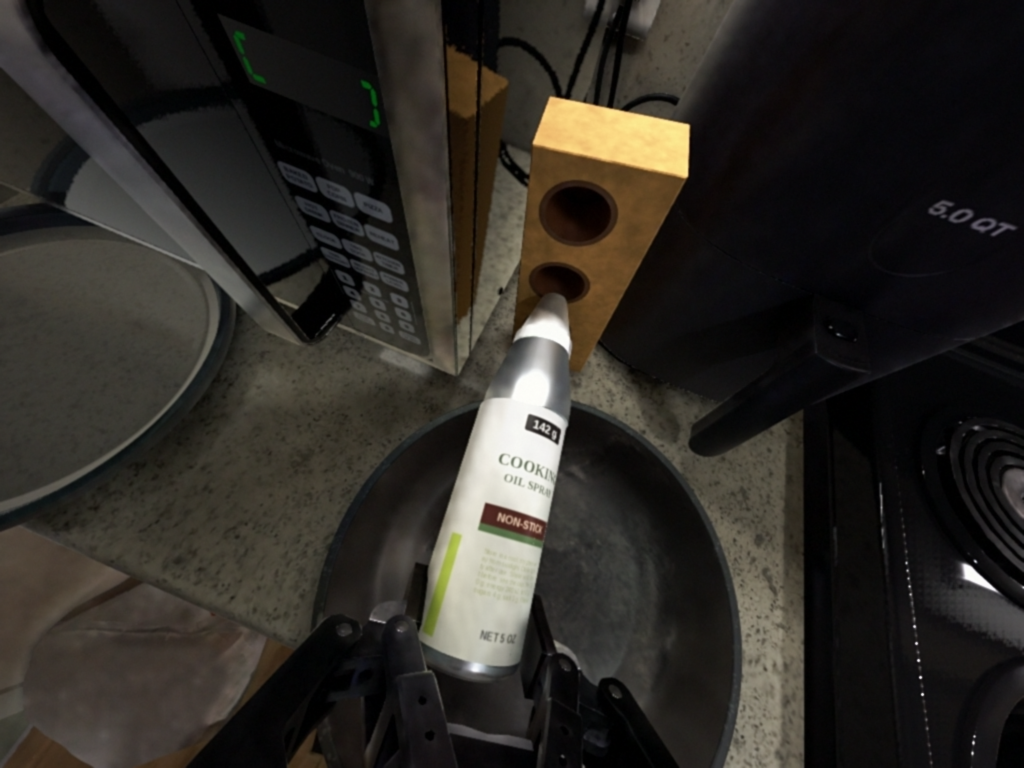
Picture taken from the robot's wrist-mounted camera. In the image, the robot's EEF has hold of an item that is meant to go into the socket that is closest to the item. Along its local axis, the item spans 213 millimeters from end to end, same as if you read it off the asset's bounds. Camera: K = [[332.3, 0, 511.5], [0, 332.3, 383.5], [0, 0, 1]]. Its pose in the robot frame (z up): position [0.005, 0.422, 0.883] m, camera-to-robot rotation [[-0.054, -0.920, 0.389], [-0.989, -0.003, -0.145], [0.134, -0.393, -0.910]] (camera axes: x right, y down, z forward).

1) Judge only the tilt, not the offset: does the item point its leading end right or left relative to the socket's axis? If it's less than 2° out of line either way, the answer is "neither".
neither

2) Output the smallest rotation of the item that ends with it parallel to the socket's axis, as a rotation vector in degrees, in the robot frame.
[0, 0, 1]

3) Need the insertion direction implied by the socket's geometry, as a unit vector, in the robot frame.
[0.96, -0.29, 0.00]

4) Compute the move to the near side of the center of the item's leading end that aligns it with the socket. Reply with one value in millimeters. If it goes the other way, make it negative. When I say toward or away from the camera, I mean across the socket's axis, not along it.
9

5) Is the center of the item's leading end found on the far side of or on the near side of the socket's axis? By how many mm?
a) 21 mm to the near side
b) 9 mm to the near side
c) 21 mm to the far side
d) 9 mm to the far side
d

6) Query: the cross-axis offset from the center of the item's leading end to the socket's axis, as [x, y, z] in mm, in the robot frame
[0.2, 0.7, 8.9]

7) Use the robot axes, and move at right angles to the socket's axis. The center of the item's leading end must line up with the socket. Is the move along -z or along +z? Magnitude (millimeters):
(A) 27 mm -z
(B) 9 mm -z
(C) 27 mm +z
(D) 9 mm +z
D

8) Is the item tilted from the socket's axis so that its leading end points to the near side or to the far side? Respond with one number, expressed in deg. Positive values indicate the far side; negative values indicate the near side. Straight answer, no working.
0

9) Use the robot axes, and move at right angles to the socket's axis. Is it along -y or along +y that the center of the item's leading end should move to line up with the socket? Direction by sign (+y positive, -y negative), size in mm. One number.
1

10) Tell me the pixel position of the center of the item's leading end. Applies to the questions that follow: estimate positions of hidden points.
(554, 299)

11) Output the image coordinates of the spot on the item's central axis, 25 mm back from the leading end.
(547, 327)

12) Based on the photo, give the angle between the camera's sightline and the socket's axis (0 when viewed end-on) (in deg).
48

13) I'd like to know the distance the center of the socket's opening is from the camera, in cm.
24.8 cm

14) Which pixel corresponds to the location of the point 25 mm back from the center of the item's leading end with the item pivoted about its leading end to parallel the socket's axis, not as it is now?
(548, 327)

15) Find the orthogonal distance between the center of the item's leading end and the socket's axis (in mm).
9
